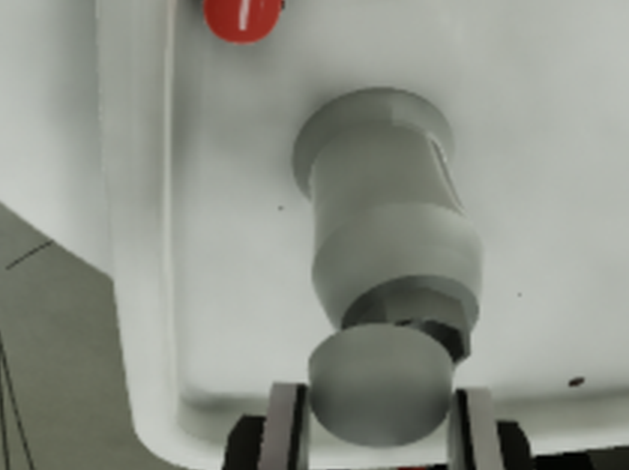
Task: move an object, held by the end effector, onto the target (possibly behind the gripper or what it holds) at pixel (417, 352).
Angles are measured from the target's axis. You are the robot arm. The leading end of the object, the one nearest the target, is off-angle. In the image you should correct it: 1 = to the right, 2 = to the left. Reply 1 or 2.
2

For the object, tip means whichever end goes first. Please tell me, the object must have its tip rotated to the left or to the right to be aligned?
To the left.

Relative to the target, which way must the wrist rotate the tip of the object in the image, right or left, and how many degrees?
Left, 8 degrees

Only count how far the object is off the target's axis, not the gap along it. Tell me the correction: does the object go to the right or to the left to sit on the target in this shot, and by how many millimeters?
To the right, 8.3 millimeters

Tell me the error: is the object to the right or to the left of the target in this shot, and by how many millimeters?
To the left, 8.3 millimeters

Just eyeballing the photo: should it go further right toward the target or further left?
It should go further right.

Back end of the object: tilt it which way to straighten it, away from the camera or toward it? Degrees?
Away from the camera, 6°

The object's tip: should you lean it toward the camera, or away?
toward

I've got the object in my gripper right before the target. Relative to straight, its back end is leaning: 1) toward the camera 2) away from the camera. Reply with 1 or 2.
1
